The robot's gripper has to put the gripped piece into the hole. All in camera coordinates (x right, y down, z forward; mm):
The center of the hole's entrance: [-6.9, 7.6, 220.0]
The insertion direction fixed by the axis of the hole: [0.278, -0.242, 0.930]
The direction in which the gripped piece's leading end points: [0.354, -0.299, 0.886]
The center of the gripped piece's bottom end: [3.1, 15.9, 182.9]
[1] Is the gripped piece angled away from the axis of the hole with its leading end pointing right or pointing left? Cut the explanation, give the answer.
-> right
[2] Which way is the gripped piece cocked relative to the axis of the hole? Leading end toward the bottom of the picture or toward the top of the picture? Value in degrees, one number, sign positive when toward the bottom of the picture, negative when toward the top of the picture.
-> -4
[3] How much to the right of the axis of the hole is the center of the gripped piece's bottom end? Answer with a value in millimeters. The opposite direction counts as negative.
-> 20
